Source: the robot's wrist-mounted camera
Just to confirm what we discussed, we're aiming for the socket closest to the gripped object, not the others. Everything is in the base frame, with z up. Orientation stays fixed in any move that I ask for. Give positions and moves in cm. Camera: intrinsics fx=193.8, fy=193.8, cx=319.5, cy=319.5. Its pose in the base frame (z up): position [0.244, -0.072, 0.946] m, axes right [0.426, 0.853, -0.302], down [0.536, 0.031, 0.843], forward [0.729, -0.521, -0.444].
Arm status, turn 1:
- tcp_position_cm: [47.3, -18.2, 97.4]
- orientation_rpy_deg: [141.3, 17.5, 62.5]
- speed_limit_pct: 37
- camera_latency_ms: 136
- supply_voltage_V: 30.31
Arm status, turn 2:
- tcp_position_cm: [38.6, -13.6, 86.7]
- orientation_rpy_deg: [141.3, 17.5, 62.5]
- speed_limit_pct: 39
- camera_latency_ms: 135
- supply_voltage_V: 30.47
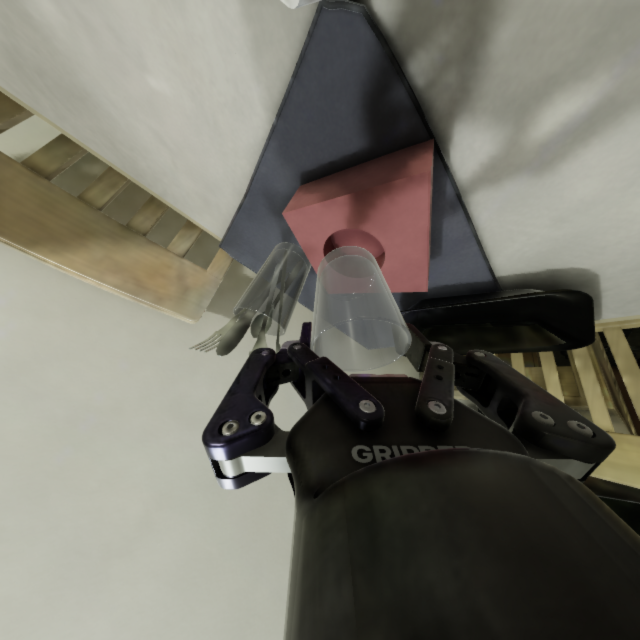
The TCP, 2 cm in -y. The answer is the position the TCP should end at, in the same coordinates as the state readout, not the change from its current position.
[38.6, -15.6, 86.7]
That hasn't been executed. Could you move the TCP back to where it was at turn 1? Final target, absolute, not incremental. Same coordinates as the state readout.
[47.3, -18.2, 97.4]
